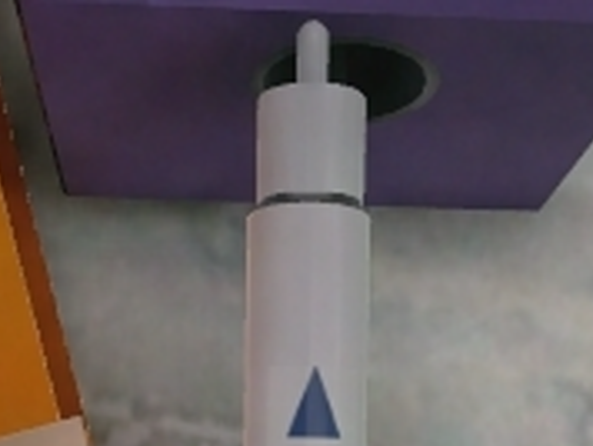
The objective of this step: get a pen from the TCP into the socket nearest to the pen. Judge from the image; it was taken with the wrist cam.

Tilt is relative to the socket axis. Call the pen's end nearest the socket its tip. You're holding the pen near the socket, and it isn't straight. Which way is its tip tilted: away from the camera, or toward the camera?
toward
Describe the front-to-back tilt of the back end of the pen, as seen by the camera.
Leaning away from the camera
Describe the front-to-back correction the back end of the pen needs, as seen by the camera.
Leaning toward the camera
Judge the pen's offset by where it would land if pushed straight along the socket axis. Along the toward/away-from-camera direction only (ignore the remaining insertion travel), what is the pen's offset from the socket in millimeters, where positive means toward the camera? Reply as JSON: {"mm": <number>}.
{"mm": 11.8}
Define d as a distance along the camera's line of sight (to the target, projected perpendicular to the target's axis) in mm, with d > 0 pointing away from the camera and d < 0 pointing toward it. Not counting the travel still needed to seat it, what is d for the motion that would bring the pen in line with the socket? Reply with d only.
11.8
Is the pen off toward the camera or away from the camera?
toward the camera
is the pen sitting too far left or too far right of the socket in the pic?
too far left
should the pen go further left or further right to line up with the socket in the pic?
further right
